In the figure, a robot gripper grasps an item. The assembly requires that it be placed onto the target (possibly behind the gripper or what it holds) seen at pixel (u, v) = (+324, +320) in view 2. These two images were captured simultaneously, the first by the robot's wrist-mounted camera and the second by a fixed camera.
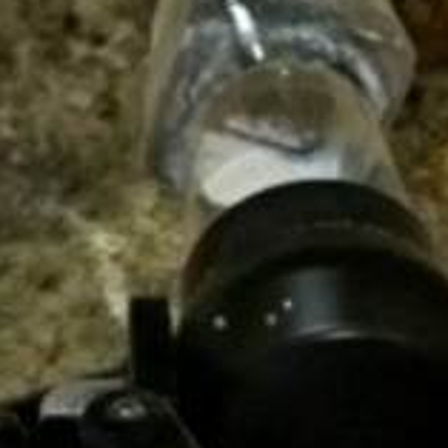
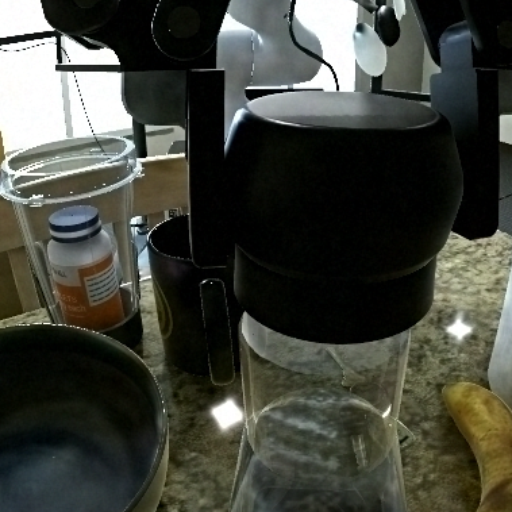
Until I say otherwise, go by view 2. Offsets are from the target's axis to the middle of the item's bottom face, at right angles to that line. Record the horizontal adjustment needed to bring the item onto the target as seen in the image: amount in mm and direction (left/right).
2.0 mm left
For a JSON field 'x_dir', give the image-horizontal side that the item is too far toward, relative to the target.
right
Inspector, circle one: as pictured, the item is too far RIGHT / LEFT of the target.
Right
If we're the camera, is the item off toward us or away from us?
toward us
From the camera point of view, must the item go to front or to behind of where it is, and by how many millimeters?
To behind, 2.3 mm
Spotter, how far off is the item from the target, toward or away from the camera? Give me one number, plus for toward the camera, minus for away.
+2.3 mm
